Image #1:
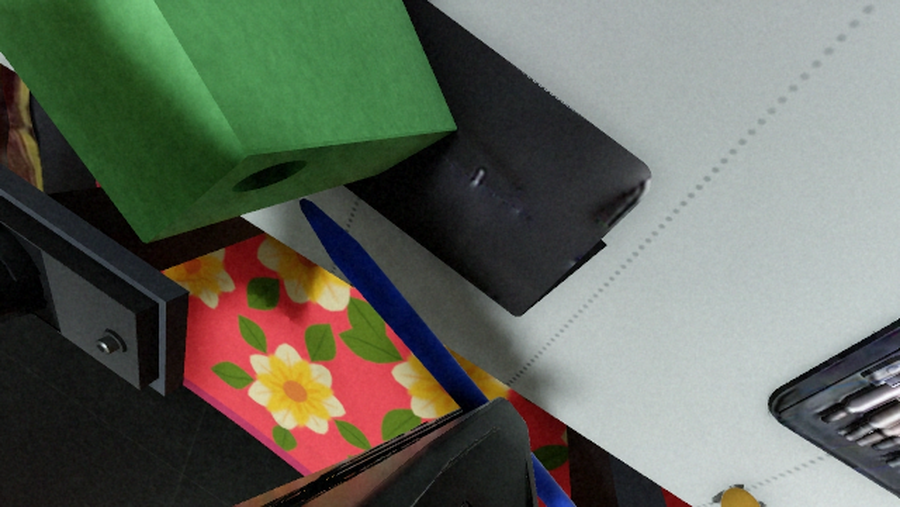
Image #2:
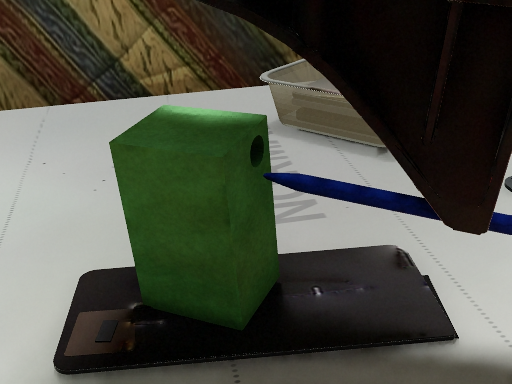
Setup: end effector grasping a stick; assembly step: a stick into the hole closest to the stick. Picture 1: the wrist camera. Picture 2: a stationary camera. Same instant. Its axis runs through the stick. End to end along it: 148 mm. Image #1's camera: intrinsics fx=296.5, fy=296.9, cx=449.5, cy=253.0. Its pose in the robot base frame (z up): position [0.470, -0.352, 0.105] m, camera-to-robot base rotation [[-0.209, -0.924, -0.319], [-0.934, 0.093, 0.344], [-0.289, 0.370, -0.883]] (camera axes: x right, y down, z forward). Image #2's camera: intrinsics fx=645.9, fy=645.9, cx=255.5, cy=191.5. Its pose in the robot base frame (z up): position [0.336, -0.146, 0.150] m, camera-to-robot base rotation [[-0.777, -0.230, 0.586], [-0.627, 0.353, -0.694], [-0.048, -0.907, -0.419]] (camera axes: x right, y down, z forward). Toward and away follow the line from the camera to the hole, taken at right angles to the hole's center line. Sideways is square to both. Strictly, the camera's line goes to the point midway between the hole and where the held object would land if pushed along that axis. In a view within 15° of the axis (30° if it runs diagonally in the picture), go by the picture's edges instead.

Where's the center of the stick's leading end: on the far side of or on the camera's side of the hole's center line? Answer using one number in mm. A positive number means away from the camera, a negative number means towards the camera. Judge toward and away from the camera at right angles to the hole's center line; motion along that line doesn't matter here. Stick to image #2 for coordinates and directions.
-1

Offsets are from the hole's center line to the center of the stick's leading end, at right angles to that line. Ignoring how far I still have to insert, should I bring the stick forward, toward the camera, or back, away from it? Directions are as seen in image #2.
I should bring it back.

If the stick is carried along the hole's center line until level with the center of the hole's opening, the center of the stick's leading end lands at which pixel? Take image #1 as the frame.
[289, 179]

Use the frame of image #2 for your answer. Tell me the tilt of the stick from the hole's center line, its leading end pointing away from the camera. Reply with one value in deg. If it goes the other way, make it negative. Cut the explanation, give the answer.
-10

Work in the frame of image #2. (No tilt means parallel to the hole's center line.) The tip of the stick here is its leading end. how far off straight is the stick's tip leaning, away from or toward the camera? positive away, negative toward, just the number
-10°

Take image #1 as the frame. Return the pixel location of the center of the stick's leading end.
[301, 199]

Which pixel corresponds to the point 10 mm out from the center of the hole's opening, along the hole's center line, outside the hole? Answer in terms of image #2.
[283, 154]

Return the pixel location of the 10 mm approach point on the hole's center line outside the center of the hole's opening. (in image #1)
[305, 232]

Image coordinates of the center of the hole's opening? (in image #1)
[271, 176]

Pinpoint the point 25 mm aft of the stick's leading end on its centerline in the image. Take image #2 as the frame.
[333, 189]

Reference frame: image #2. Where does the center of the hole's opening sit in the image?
[257, 151]

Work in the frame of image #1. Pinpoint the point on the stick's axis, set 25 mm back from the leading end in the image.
[384, 297]

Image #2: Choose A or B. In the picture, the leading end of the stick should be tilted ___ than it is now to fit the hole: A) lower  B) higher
A

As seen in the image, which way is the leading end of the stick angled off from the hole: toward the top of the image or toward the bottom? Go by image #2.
top

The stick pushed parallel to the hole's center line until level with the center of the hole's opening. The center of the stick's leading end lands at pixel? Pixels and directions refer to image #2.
[253, 173]

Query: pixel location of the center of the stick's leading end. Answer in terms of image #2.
[263, 175]
